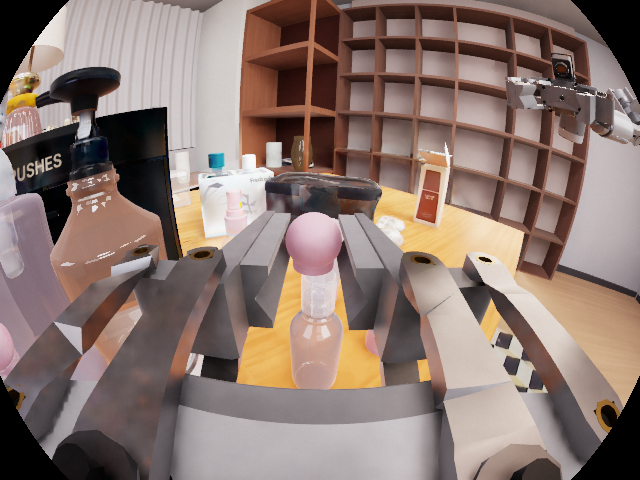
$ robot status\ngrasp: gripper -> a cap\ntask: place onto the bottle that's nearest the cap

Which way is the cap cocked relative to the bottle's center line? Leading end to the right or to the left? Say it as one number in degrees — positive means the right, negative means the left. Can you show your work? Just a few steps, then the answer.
Leading end at x=313, y=265
20 mm back along its center line: x=314, y=225
If it were straight, that would be at x=314, y=226
The difference has a component of 0.5 px to the left
At about 2.28 px/mm, that's 0.5 / 2.28 = 0.2 mm
Its top leans asin(0.2 / 20) = 1° that way, so its leading end points to the right
Final answer: +1
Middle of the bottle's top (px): x=319, y=274
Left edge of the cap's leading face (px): x=292, y=264
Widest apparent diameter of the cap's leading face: 41 px
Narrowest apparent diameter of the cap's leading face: 20 px
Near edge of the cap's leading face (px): x=312, y=276
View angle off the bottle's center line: 57°
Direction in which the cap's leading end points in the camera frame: [-0.03, 0.92, 0.40]
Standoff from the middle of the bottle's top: 6.2 mm
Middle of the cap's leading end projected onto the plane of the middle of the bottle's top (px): x=312, y=276
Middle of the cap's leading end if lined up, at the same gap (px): x=319, y=264
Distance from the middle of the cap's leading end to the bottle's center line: 3.5 mm
